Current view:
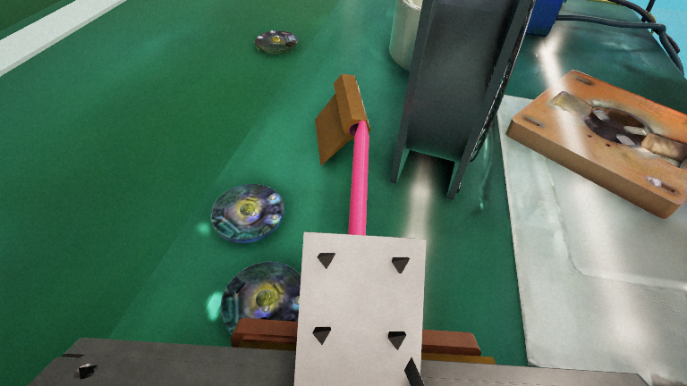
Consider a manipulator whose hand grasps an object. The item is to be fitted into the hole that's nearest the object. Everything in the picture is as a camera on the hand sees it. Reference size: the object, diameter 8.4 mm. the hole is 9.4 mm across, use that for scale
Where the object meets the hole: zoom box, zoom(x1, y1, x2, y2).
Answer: zoom(310, 70, 410, 170)
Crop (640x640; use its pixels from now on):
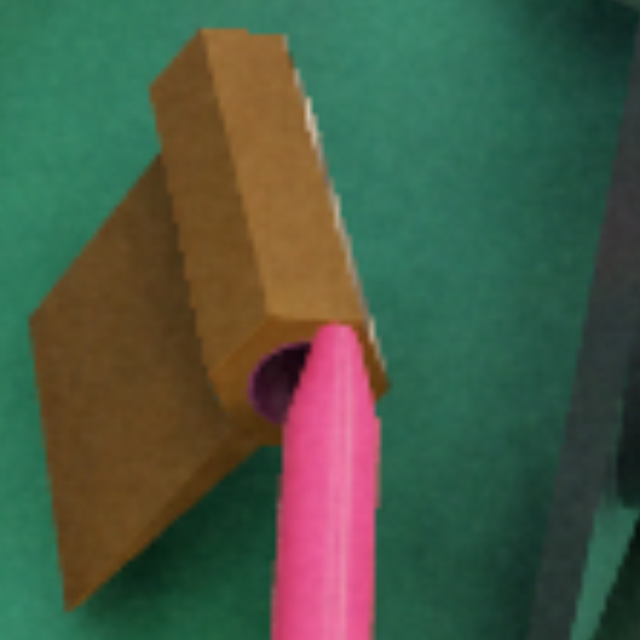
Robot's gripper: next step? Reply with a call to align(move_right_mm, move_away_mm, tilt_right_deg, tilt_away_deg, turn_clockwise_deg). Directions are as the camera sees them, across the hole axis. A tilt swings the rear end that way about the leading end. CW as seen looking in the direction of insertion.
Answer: align(-4.2, 4.8, 12, -4, 0)
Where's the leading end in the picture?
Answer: [335, 340]
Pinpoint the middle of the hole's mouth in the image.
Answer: [300, 384]
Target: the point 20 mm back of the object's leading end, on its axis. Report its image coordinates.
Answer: [327, 502]
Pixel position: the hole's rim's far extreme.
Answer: [310, 421]
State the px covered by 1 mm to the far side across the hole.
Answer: 8.3
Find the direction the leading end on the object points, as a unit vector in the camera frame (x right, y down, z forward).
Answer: [0.07, -0.82, 0.57]
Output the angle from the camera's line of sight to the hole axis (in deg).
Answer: 40
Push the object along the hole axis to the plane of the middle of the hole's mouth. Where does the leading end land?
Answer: [333, 333]
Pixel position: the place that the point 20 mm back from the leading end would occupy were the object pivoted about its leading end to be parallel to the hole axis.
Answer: [373, 482]
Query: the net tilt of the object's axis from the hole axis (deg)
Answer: 13
